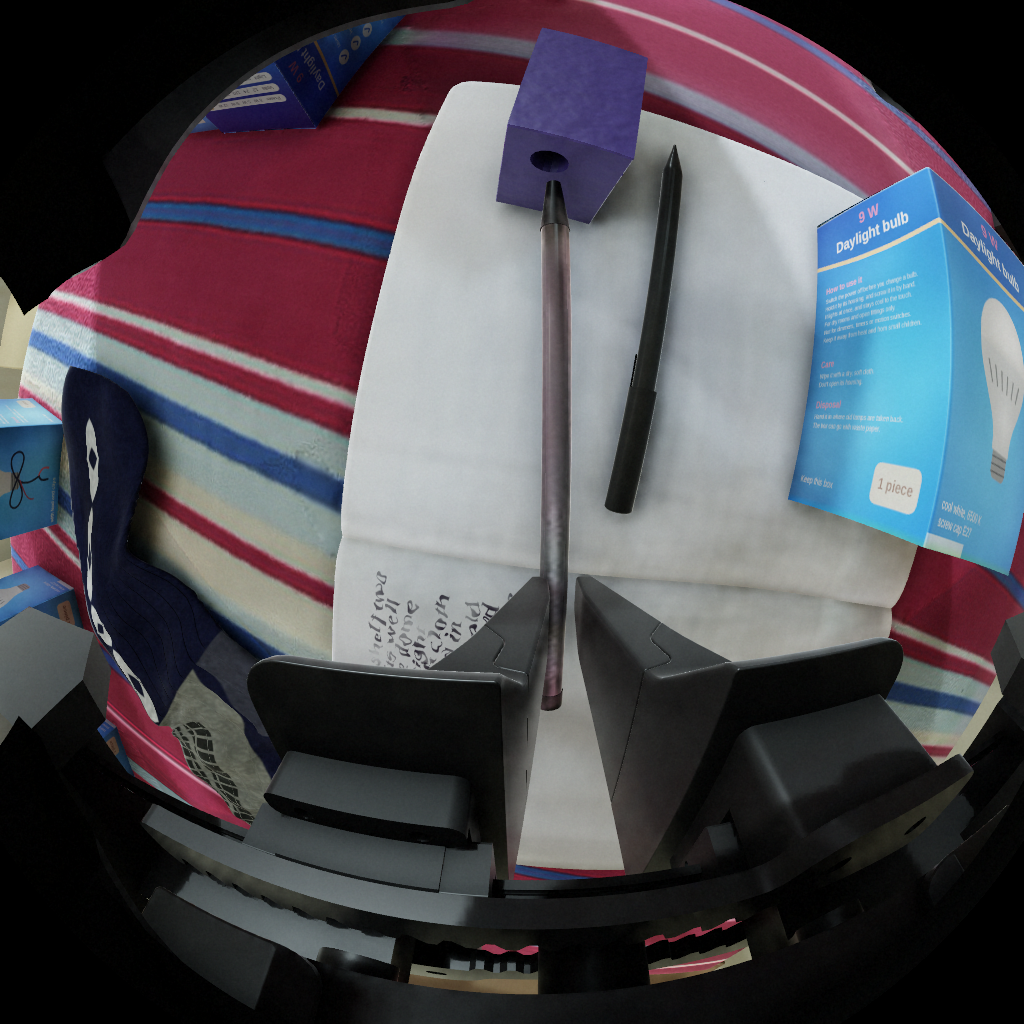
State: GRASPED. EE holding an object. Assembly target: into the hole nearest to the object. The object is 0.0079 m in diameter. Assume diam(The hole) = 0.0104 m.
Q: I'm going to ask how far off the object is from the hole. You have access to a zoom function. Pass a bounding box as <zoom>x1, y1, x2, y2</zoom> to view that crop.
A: <zoom>470, 140, 620, 290</zoom>
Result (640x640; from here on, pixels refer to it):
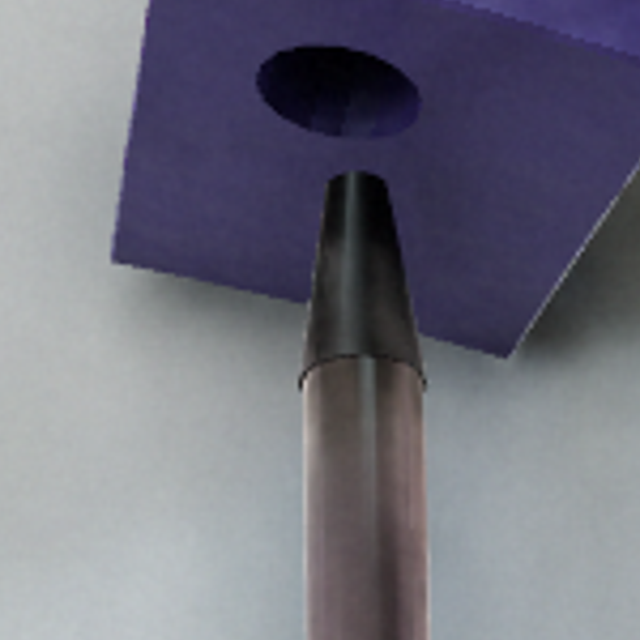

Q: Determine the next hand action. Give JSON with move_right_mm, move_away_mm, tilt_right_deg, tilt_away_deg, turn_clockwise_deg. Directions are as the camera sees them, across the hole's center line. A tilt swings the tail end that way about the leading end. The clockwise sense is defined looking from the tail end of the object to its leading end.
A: {"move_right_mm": -2.3, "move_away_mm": -5.2, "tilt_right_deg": -11, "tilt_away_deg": 3, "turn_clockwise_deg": 0}
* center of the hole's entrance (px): [338, 93]
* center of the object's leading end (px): [356, 176]
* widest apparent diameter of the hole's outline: 169 px
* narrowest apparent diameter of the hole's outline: 90 px
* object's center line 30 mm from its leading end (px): [367, 563]
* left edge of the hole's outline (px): [255, 76]
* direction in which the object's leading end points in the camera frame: [0.01, -0.99, -0.16]
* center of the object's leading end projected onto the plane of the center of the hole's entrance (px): [364, 143]
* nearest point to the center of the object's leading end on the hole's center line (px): [330, 127]
